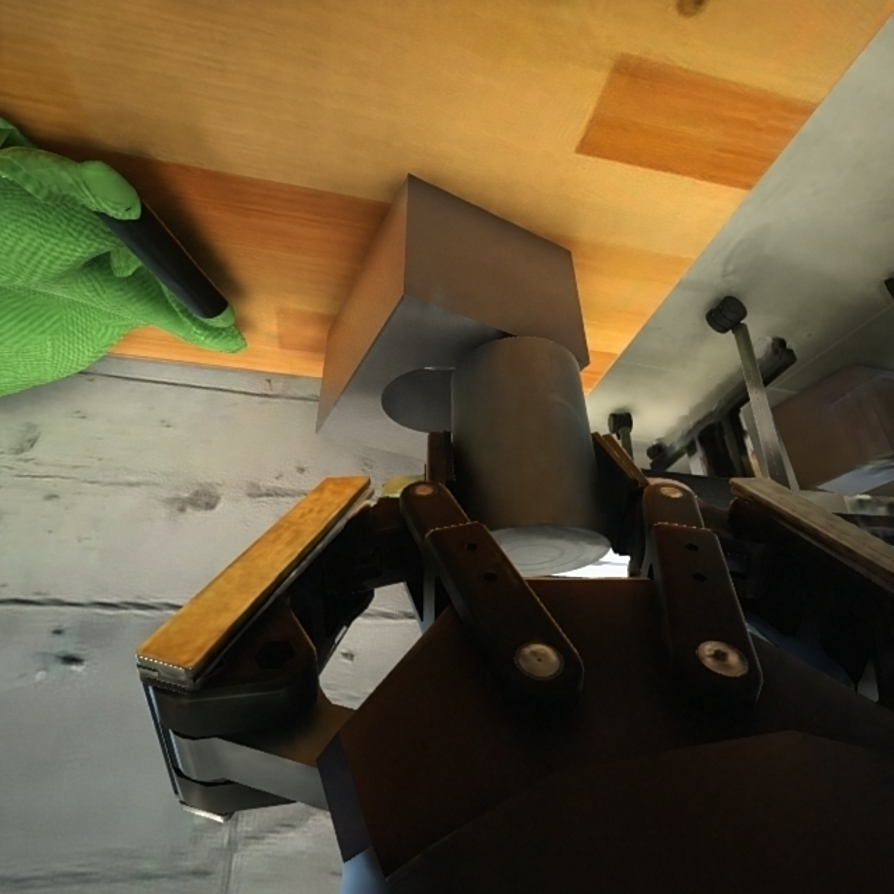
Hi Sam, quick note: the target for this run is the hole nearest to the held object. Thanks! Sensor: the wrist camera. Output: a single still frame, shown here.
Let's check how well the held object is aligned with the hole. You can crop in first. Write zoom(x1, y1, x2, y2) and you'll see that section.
zoom(380, 190, 840, 650)
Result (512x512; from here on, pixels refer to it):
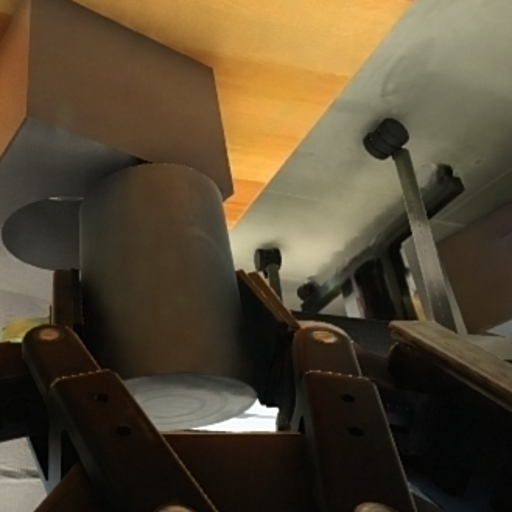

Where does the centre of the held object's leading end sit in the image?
(149, 211)

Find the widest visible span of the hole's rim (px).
135 px

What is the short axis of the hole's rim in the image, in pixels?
75 px

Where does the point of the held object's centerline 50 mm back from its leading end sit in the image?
(164, 364)

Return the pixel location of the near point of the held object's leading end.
(152, 162)

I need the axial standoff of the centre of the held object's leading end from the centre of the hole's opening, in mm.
3.4 mm

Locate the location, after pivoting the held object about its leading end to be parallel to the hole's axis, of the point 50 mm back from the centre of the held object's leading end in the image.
(163, 367)

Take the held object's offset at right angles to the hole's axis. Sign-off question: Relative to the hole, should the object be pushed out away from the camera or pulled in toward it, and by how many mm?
Out away from the camera, 17.6 mm

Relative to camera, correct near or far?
Far

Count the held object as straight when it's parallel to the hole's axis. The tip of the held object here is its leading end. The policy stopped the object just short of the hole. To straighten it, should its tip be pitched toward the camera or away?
Its tip should be pitched toward the camera.

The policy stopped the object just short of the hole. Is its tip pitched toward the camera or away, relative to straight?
Its tip is pitched away from the camera.

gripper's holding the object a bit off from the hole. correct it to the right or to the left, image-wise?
to the left

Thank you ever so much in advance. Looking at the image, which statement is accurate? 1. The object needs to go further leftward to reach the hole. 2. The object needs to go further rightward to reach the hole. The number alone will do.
1
